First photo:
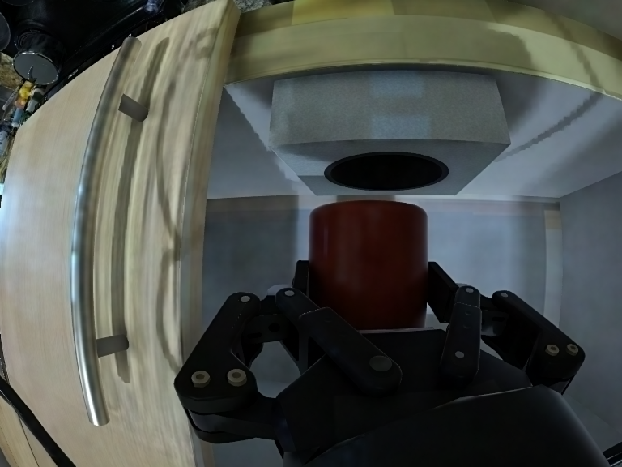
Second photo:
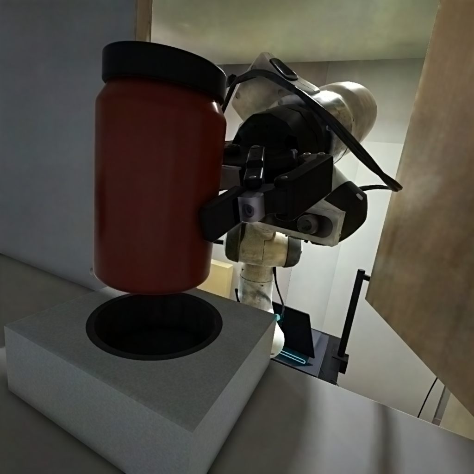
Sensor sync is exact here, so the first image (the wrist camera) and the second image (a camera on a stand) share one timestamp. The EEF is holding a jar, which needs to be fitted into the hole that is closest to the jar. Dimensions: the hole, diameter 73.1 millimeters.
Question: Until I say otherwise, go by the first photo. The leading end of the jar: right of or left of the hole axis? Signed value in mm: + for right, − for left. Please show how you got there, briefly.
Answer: Leading end at (368, 210), hole at (386, 175)
Gap along the axis ≈ 24.9 mm
Pushed straight in, it lands at (367, 171)
Its miss has a component of 18.7 px left
Scale that way ≈ 1.56 px/mm
Offset = 18.7 / 1.56 = 12.0 mm
Final answer: -12.0
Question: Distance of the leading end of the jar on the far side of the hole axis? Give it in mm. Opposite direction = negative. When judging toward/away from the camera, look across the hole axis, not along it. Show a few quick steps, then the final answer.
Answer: The first photo: leading end at (368, 210), hole at (386, 175)
The second photo: leading end at (154, 272), hole at (158, 317)
Let g be the gap along the axis, d the offset away from the first photo's camera, and s the offset to the right in the first photo
s ≈ -12.0 mm
In the first photo it looks 21.2 mm out along the axis: 0.95 g + 0.3 d + 0.01 s = 21.2
In the second photo it looks 28.3 mm out along the axis: 0.87 g - 0.4 d - 0.31 s = 28.3
Solving: g = 24.8 mm, d = -7.5 mm
Final answer: -7.5
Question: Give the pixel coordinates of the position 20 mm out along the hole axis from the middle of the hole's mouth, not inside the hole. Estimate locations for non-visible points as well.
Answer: (387, 205)
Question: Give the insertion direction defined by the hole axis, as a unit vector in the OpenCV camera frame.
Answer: [0.03, -1.00, 0.10]
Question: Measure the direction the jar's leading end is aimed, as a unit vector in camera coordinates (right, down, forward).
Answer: [0.02, -1.00, 0.09]
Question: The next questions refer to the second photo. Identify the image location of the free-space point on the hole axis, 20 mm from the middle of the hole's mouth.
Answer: (160, 288)
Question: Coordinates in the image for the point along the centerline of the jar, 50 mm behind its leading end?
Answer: (159, 196)
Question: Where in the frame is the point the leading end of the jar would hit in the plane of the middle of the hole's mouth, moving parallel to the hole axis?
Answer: (152, 307)
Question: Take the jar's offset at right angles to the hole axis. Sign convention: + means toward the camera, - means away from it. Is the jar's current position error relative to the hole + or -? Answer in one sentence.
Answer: The error is -.
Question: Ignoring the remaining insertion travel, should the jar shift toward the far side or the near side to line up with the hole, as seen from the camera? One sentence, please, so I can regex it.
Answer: It should shift toward the near side.
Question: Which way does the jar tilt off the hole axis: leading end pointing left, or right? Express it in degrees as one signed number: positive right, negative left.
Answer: 0
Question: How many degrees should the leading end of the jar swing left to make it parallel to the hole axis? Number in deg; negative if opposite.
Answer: 0
